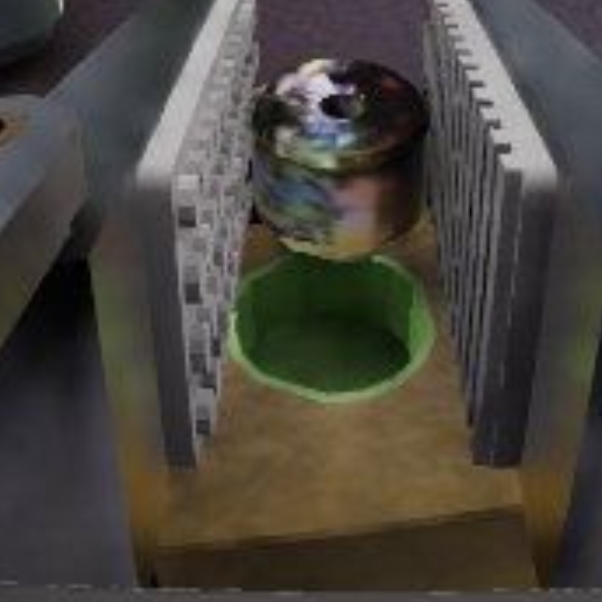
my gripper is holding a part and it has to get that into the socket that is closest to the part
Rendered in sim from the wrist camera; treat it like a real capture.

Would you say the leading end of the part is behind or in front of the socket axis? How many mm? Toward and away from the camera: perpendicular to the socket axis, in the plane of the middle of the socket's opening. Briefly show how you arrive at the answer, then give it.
Leading end at (339, 224), socket at (330, 318)
Gap along the axis ≈ 4.2 mm
Pushed straight in, it lands at (339, 251)
Its miss has a component of 67.0 px away from the viewer
Scale that way ≈ 6.36 px/mm
Offset = 67.0 / 6.36 = 10.5 mm
Answer: 10.5 mm behind
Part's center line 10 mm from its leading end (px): (340, 155)
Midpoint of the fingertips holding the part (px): (341, 79)
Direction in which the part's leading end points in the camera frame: [0.00, 0.63, 0.78]
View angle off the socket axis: 43°
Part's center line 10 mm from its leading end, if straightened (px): (340, 154)
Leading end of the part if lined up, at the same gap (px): (330, 291)
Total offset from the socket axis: 10.6 mm
